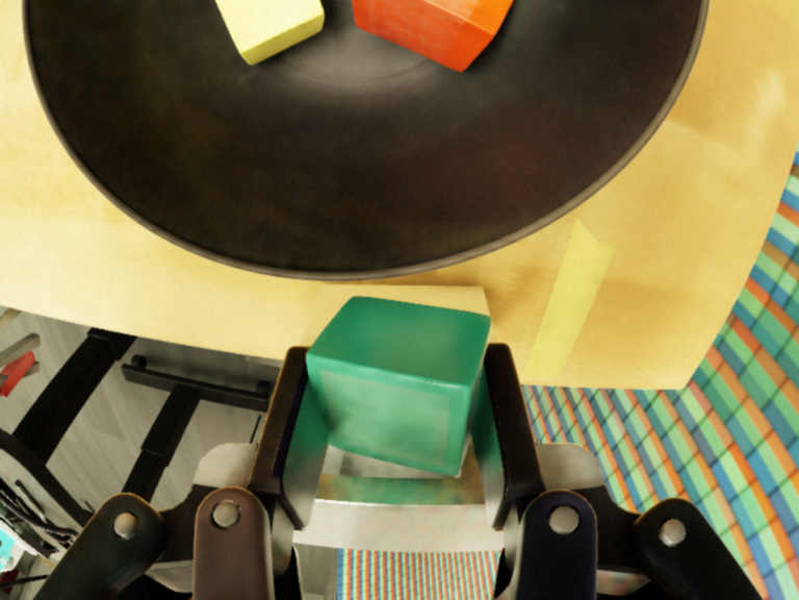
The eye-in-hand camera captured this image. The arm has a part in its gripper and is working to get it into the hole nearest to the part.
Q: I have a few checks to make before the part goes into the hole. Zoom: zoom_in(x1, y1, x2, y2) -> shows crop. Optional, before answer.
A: zoom_in(230, 250, 570, 590)
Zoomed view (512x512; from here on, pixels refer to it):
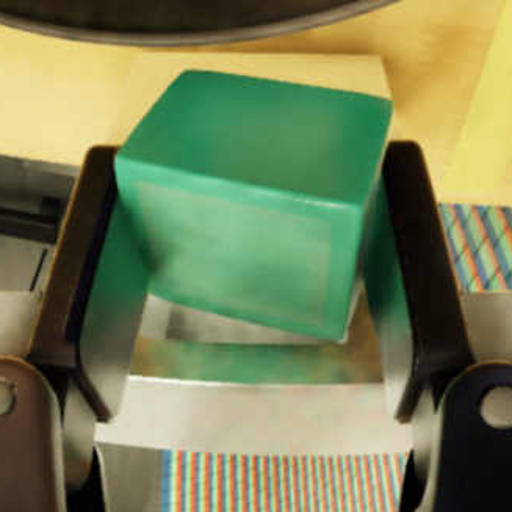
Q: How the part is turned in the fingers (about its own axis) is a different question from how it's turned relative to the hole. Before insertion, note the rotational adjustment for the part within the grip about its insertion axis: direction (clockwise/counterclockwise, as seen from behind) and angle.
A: Counterclockwise, 15°
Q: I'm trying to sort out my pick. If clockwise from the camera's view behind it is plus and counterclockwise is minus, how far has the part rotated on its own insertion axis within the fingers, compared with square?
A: 15°
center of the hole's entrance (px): (250, 285)
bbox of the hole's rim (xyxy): [138, 230, 357, 344]
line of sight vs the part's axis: 37°
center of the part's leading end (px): (264, 273)
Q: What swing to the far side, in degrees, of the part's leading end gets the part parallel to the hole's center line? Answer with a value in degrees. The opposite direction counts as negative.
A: 0
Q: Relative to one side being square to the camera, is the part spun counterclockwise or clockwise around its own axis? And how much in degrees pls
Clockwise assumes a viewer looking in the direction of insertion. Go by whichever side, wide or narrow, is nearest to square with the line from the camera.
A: clockwise, 15°
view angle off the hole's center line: 36°
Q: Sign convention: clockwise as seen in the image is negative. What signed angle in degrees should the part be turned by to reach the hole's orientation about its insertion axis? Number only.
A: 14
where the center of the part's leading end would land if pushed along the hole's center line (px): (264, 284)
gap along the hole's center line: 3 mm
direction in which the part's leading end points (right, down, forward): [0.00, 0.83, 0.55]
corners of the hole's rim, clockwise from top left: (160, 230), (347, 235), (357, 344), (138, 337)
